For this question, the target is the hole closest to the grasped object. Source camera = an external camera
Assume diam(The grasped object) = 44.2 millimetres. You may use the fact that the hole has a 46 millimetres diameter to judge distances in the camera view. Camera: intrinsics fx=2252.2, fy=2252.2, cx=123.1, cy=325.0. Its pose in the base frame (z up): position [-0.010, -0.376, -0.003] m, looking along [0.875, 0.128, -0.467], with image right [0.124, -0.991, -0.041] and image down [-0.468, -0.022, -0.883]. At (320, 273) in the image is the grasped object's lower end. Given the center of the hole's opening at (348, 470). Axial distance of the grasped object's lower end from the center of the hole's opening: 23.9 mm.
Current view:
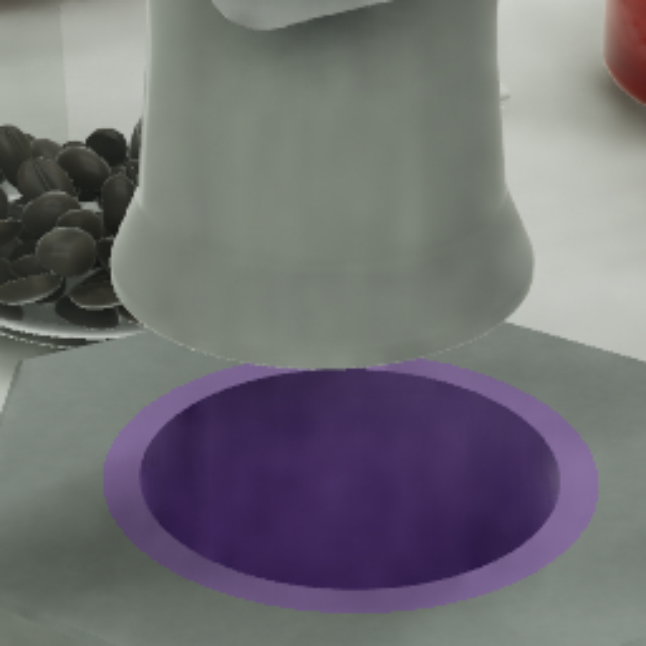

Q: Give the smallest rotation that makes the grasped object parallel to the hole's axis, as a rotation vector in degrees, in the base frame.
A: [0, 0, 0]
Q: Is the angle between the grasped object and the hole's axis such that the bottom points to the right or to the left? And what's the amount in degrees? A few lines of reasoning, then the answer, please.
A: Bottom at (320, 273)
20 mm back along its center line: (320, 96)
If it were straight, that would be at (320, 96)
The difference has a component of 0.1 px to the left
At about 9.89 px/mm, that's 0.1 / 9.89 = 0.0 mm
Its back end leans asin(0.0 / 20) = 0° that way
Answer: 0°
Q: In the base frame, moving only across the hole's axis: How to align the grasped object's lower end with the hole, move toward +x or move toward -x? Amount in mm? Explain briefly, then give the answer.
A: Move to the right ≈ 3.0 mm, along [0.04, -1.00, 0.00]
Move away from the viewer ≈ -0.7 mm, along [1.00, 0.04, 0.00]
x: 3.0 × 0.04 + -0.7 × 1.0 = -0.6 mm
Answer: 0.6 mm -x
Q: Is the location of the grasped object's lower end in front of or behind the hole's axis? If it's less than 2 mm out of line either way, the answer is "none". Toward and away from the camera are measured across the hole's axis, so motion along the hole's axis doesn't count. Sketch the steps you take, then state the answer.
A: Bottom at (320, 273), hole at (348, 470)
Gap along the axis ≈ 23.9 mm
Pushed straight in, it lands at (320, 466)
Its miss has a component of 3.5 px away from the viewer
Scale that way ≈ 4.76 px/mm
Offset = 3.5 / 4.76 = 0.7 mm
Answer: none
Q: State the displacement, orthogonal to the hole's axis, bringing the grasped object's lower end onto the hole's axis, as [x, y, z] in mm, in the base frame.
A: [-0.6, -3.1, 0.0]
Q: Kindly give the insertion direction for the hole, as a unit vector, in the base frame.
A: [0.00, 0.00, -1.00]
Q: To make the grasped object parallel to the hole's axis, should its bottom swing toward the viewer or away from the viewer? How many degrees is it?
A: 0°
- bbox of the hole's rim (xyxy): [140, 368, 559, 589]
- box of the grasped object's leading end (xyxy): [111, 187, 531, 373]
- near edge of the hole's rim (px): (348, 589)
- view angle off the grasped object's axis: 64°
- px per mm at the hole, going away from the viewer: 4.8
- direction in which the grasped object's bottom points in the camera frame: [0.04, 0.89, 0.46]
